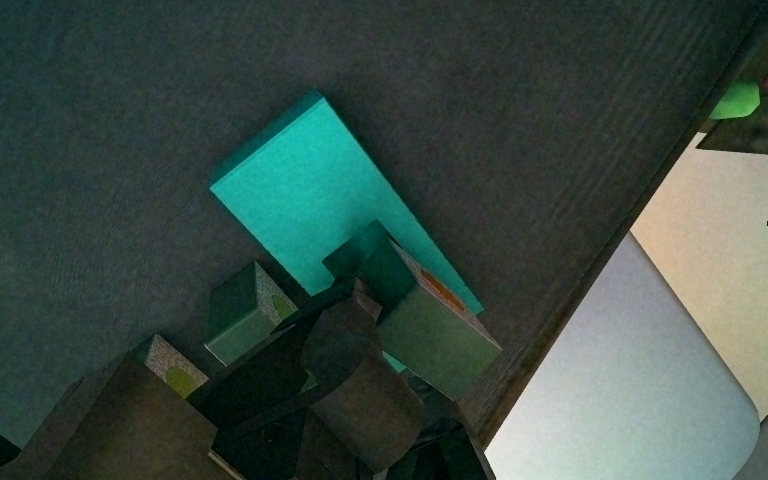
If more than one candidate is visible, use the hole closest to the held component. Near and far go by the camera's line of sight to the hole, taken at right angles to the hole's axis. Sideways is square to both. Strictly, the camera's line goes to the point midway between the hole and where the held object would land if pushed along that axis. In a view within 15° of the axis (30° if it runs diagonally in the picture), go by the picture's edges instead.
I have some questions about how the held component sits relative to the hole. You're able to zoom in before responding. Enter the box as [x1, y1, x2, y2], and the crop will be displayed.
[250, 140, 520, 410]
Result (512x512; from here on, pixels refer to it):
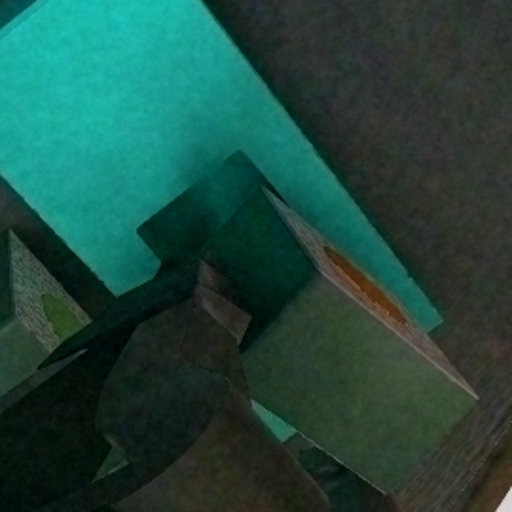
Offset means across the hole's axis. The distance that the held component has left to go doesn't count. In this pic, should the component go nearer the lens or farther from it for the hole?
Nearer
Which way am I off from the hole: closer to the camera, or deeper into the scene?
Deeper into the scene.
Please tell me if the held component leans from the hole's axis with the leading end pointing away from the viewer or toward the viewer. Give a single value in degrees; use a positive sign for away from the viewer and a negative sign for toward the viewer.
1
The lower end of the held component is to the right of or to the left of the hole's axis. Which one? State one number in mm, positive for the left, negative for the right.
-4.7
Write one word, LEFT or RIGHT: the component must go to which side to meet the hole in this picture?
LEFT
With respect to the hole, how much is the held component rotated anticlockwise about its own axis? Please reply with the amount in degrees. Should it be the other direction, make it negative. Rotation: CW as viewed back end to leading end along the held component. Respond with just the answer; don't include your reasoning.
11
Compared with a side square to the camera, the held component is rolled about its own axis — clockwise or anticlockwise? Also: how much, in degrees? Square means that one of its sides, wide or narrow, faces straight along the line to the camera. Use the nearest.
18 deg anticlockwise
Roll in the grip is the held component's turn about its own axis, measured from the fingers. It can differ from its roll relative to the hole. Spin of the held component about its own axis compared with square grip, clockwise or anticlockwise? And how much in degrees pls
13 deg anticlockwise
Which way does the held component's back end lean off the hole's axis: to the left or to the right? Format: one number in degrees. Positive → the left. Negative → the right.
-1
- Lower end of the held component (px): (292,284)
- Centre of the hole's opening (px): (251,265)
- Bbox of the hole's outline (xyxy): [132, 146, 361, 374]
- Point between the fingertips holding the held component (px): (260,349)
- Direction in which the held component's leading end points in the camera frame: [-0.23, -0.34, 0.91]
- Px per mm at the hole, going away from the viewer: 4.9
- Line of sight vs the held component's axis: 30 deg
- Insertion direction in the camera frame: [-0.22, -0.35, 0.91]
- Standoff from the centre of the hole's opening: 3.6 mm
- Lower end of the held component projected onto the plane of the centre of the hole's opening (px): (287,275)
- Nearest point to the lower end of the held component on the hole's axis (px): (256,274)
